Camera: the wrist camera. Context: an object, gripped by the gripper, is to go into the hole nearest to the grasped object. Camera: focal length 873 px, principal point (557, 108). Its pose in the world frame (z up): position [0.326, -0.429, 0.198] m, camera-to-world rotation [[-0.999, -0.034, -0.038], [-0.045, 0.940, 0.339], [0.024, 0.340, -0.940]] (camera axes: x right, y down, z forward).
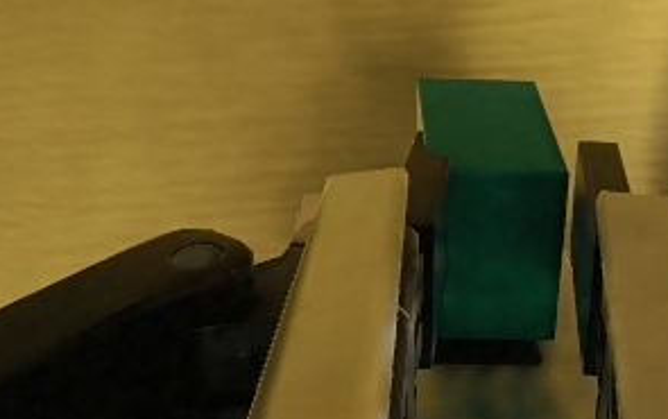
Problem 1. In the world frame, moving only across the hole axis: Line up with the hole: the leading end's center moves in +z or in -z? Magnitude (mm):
0.2 mm -z
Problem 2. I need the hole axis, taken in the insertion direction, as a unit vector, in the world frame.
[0.00, 1.00, 0.00]
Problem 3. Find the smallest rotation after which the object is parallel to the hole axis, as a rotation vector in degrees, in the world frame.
[10, 0, 0]
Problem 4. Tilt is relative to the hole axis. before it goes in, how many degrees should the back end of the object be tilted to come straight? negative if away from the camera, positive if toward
-10°
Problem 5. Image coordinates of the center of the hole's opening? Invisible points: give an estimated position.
(457, 305)
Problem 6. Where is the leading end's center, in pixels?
(481, 281)
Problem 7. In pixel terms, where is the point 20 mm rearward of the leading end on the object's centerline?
(481, 193)
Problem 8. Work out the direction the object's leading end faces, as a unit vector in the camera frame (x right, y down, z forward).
[-0.04, 0.87, 0.49]
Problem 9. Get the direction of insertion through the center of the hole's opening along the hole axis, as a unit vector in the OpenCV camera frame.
[-0.04, 0.94, 0.34]
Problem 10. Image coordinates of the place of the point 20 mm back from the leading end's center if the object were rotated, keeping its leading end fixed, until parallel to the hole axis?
(483, 183)
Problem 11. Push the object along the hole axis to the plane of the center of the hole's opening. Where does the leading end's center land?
(481, 306)
